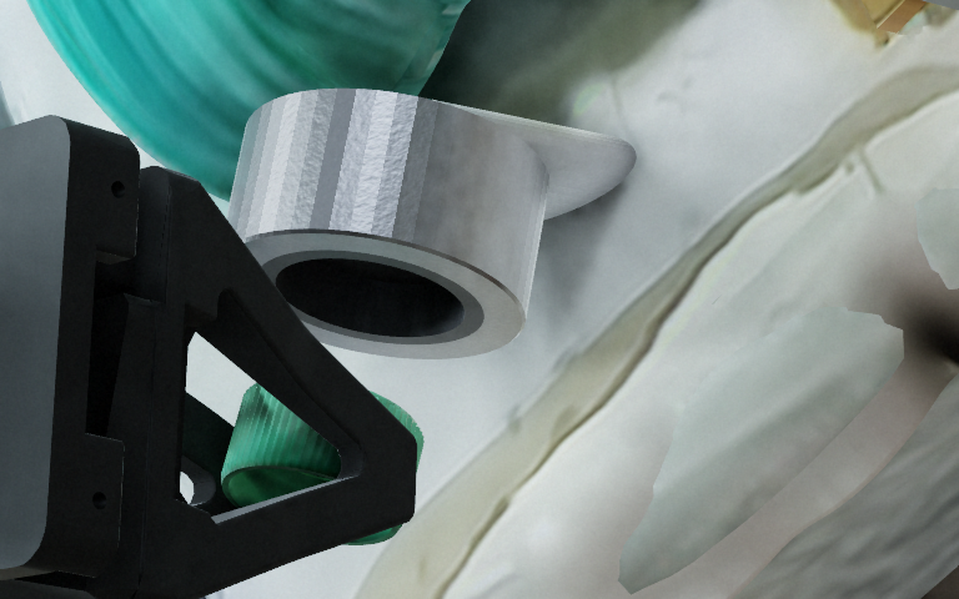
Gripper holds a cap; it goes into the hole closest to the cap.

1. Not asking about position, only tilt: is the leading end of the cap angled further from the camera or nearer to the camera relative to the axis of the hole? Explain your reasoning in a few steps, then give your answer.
If it were straight, the cap would be seen about 70° from end-on
It's seen about 67° from end-on
Its tail end leans 70 - 67 = 3° nearer to the camera, so its leading end points further from the camera
Answer: further
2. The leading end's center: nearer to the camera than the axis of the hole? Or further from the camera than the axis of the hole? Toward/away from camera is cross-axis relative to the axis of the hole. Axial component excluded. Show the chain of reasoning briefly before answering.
Leading end at [334, 415], hole at [370, 298]
Gap along the axis ≈ 22.9 mm
Pushed straight in, it lands at [358, 292]
Its miss has a component of 4.3 px nearer to the camera
Scale that way ≈ 2.15 px/mm
Offset = 4.3 / 2.15 = 2.0 mm
Answer: nearer
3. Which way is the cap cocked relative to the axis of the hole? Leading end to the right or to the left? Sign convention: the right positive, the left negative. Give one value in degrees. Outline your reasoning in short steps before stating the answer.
Leading end at [334, 415]
10 mm back along its center line: [320, 468]
If it were straight, that would be at [324, 470]
The difference has a component of 3.8 px to the left
At about 5.97 px/mm, that's 3.8 / 5.97 = 0.6 mm
Its tail end leans asin(0.6 / 10) = 3° that way, so its leading end points to the right
Answer: 3
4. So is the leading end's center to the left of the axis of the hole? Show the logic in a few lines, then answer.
Leading end at [334, 415], hole at [370, 298]
Gap along the axis ≈ 22.9 mm
Pushed straight in, it lands at [358, 292]
Its miss has a component of 12.3 px to the left
Scale that way ≈ 5.83 px/mm
Offset = 12.3 / 5.83 = 2.1 mm
Answer: yes
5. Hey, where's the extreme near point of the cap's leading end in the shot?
[342, 378]
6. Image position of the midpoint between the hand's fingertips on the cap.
[342, 491]
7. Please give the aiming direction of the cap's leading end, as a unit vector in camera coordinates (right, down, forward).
[0.22, -0.88, 0.43]
